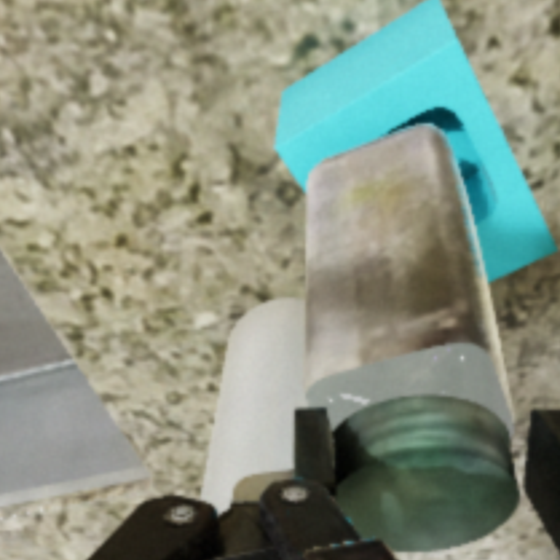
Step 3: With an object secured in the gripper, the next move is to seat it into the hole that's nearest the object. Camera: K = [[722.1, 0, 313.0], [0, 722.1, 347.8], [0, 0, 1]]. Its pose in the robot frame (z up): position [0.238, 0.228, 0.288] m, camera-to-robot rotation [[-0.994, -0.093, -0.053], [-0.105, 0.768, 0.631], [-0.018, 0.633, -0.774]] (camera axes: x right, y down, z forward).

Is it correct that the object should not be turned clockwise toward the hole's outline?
Yes

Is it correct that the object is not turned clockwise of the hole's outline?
No

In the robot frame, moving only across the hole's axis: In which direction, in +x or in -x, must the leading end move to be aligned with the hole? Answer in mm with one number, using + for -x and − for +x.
11

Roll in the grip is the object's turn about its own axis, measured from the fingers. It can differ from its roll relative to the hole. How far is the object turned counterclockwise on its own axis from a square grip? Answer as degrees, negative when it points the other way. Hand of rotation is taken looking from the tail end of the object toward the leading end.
24

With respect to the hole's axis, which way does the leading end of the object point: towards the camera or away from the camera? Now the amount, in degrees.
9° towards

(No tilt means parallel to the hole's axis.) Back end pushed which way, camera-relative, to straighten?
Toward the camera.

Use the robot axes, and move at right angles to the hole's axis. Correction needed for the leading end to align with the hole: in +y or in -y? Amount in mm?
5 mm +y

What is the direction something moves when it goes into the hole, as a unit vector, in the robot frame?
[0.00, 0.00, -1.00]

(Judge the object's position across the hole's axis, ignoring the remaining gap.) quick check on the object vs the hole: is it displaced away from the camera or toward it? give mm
toward the camera, 9 mm

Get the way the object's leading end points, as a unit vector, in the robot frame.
[0.05, -0.15, -0.99]
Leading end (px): (390, 195)
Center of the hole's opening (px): (415, 189)
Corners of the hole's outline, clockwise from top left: (321, 169), (449, 96), (506, 209), (387, 269)
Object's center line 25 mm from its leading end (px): (397, 243)
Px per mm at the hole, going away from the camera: 2.5
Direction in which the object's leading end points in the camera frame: [-0.01, -0.74, 0.67]
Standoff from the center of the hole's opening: 17 mm
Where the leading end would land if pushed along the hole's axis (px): (387, 172)
